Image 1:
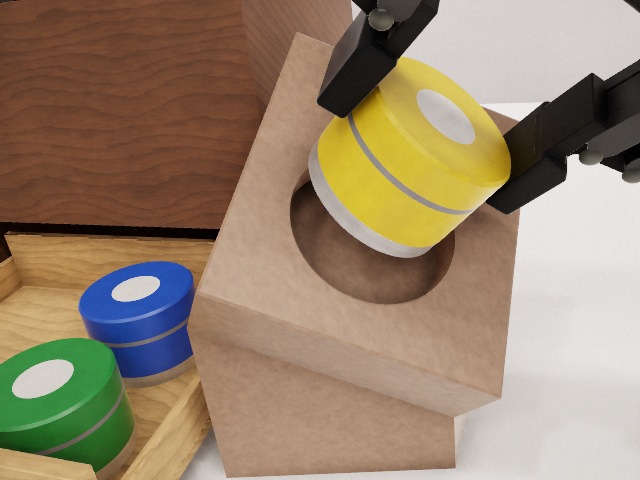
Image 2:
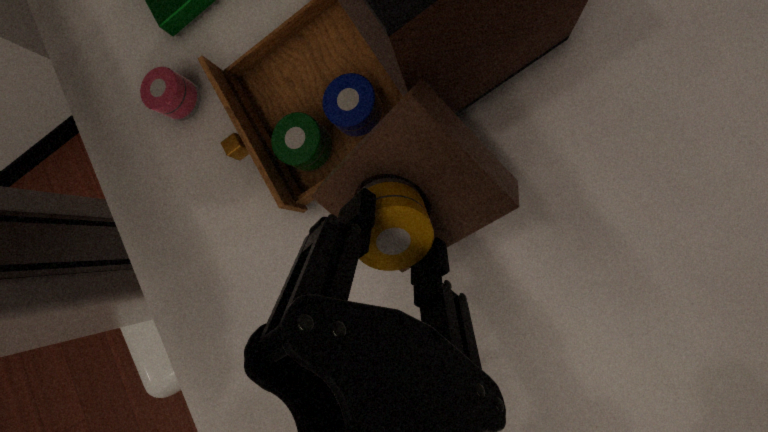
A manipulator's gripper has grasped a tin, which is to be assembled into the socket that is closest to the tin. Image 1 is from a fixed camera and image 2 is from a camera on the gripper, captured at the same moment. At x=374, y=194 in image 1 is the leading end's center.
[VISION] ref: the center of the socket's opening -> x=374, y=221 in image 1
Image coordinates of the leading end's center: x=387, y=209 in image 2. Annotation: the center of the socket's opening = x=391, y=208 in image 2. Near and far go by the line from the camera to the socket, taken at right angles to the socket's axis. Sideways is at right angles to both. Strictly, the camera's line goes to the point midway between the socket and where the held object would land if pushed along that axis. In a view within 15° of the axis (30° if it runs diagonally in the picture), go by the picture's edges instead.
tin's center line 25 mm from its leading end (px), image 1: x=440, y=122
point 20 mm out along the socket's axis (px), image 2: x=381, y=231
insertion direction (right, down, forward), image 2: [0.27, -0.61, 0.75]
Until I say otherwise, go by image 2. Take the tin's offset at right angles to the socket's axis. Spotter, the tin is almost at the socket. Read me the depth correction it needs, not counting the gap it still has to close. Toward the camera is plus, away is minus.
-4.1 mm
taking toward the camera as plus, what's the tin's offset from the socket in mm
+4.1 mm
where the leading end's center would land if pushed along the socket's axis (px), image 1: x=365, y=207
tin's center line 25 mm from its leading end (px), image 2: x=392, y=238
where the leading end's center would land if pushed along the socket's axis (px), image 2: x=390, y=201
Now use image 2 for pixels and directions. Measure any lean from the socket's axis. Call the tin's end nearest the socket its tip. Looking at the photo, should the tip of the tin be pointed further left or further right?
It should be pointed further right.
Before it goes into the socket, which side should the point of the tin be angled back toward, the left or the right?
It should be angled back toward the right.
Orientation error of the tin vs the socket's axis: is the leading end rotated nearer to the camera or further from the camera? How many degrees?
further, 11°
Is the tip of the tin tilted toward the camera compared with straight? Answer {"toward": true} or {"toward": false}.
{"toward": false}
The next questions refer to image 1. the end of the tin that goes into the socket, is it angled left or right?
left
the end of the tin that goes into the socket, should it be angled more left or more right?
right
